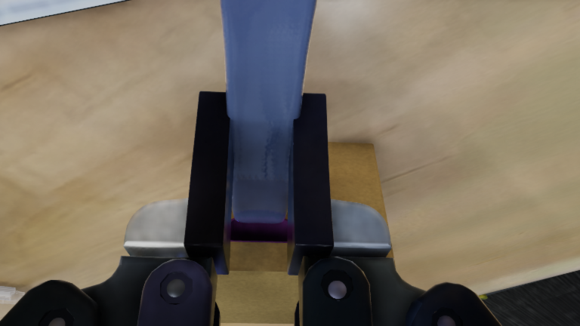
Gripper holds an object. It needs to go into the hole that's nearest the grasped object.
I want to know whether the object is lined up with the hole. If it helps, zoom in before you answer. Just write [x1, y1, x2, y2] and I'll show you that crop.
[170, 60, 380, 270]
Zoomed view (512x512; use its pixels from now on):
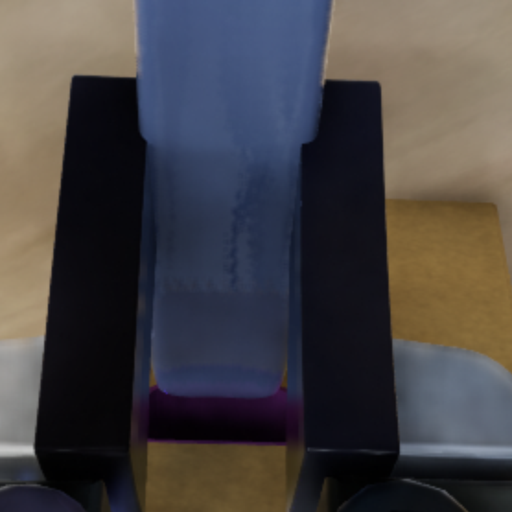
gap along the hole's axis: 2.6 mm
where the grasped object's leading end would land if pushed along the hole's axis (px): (218, 400)
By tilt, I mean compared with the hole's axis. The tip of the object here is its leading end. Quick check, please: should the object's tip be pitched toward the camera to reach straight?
Yes
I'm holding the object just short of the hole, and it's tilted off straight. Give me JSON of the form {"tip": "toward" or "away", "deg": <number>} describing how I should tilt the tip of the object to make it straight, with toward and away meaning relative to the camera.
{"tip": "toward", "deg": 14}
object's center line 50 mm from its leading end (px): (223, 224)
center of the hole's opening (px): (220, 409)
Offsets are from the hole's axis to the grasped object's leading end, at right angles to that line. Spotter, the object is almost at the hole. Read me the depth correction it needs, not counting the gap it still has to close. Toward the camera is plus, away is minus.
+1.5 mm
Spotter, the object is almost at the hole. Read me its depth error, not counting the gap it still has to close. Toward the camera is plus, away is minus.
-1.5 mm
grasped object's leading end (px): (218, 390)
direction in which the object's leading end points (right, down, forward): [-0.07, 0.46, 0.88]
